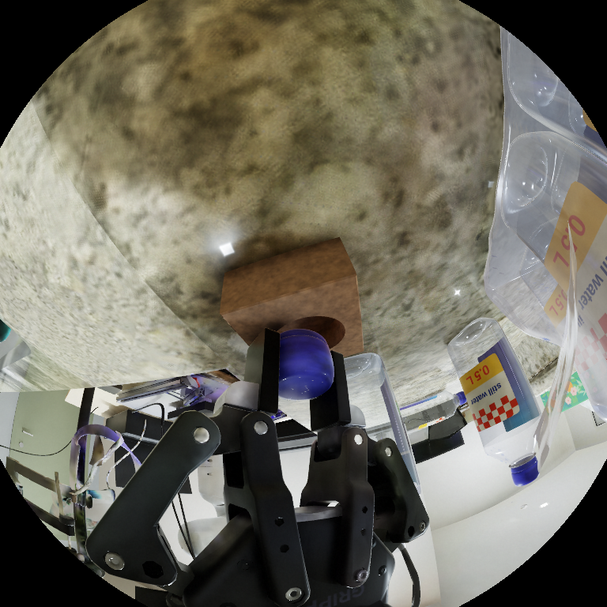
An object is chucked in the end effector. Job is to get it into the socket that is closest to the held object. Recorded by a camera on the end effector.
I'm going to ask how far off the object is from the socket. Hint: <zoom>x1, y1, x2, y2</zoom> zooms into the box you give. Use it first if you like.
<zoom>230, 270, 390, 430</zoom>
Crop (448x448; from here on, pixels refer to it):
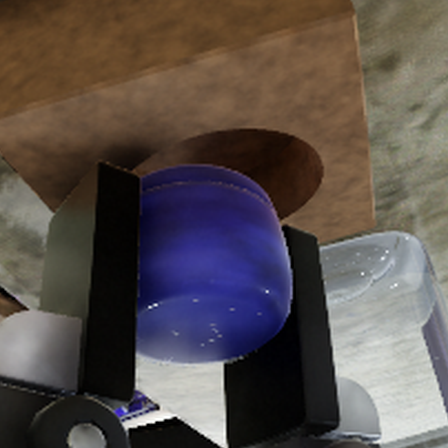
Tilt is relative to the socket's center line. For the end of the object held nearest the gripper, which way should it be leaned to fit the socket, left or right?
right
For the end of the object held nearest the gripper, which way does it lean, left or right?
left
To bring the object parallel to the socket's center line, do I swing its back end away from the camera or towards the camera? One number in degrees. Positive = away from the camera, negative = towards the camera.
9
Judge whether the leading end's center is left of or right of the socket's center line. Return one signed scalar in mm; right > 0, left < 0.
-7
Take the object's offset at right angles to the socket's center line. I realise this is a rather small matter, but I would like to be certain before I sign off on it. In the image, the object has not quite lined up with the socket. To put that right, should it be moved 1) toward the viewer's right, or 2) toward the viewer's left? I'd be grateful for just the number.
1
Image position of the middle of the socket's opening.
[223, 190]
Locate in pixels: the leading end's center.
[189, 216]
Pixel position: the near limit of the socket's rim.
[216, 129]
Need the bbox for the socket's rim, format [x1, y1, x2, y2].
[122, 129, 323, 240]
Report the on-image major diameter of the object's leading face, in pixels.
166 px
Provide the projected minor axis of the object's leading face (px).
103 px
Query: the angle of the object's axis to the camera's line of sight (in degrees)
51 deg
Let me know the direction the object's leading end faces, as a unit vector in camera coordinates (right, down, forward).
[-0.08, -0.65, 0.76]
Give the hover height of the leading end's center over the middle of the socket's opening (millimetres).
4 mm
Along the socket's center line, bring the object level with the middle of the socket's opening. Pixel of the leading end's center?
[186, 196]
